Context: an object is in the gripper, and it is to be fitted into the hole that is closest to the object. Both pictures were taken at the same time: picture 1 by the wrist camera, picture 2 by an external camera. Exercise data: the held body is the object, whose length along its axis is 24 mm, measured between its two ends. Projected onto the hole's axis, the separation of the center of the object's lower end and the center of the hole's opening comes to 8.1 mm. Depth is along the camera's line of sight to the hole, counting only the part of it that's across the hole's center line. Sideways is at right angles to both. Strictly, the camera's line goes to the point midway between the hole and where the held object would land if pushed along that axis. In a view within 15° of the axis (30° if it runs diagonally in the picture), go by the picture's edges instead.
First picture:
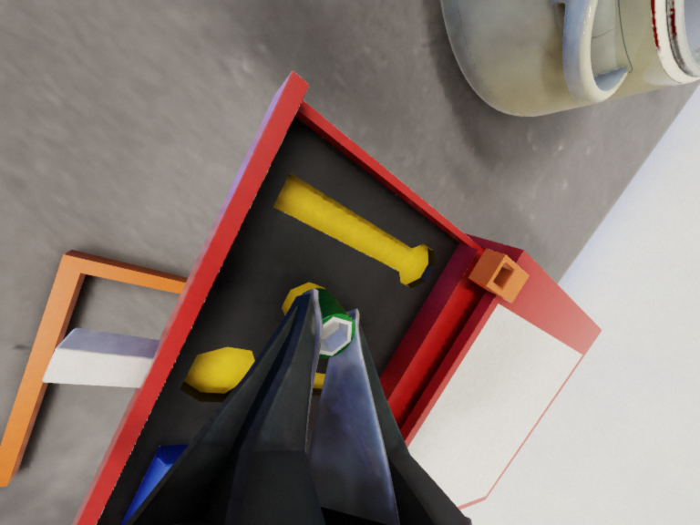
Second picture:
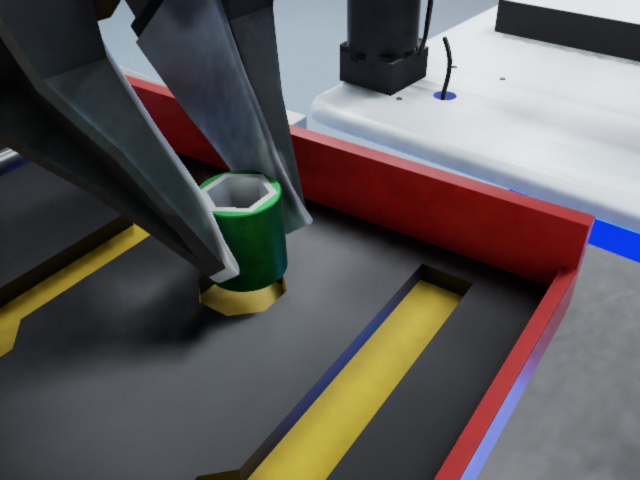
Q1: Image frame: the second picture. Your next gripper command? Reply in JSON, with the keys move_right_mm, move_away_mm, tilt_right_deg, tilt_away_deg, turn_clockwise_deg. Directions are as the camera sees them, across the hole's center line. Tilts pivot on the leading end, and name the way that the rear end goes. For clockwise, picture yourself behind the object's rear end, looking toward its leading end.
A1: {"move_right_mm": -2.0, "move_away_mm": 2.0, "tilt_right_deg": 2, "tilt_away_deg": 1, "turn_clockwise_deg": 0}
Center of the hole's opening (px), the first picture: [306, 304]
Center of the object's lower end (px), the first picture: [313, 307]
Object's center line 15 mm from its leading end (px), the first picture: [324, 324]
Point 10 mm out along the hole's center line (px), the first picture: [312, 314]
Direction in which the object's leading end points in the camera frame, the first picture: [-0.45, -0.36, 0.82]
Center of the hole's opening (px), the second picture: [242, 285]
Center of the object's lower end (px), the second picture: [247, 266]
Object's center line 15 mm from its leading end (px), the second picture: [241, 221]
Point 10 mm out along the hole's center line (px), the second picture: [239, 257]
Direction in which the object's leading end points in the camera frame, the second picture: [0.03, 0.80, 0.60]
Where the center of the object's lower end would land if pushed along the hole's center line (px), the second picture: [249, 288]
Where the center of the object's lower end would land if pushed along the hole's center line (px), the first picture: [309, 300]
